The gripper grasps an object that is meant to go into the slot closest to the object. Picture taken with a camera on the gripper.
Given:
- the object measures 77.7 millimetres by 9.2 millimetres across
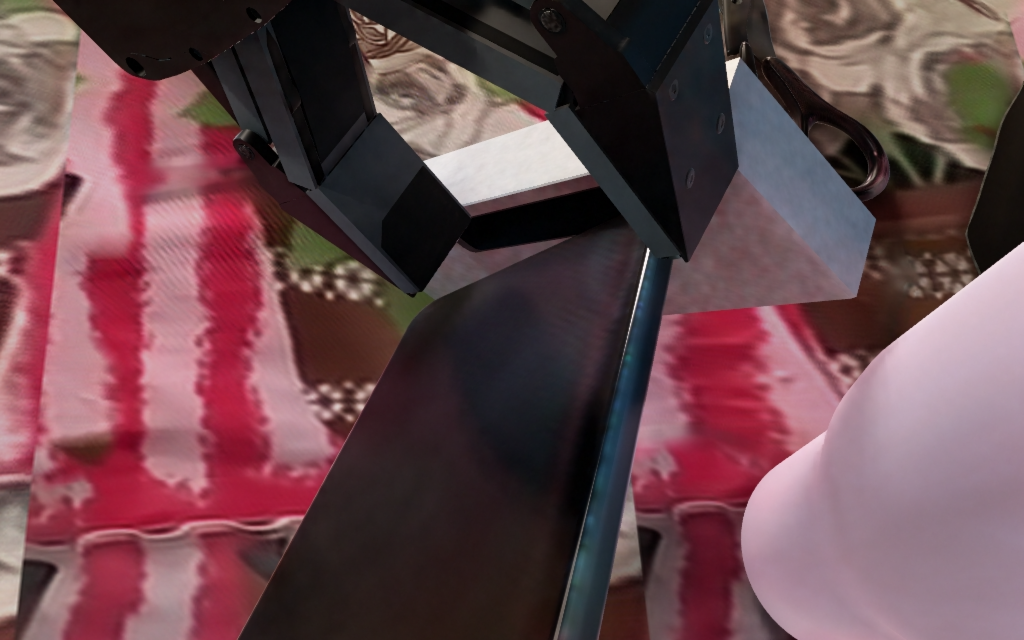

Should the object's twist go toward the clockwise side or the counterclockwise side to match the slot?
counterclockwise
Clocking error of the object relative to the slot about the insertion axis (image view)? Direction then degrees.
CW 3 deg
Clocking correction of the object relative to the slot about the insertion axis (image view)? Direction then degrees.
CCW 3 deg
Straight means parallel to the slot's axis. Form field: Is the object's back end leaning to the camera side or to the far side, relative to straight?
The back end leans 29° to the camera side.
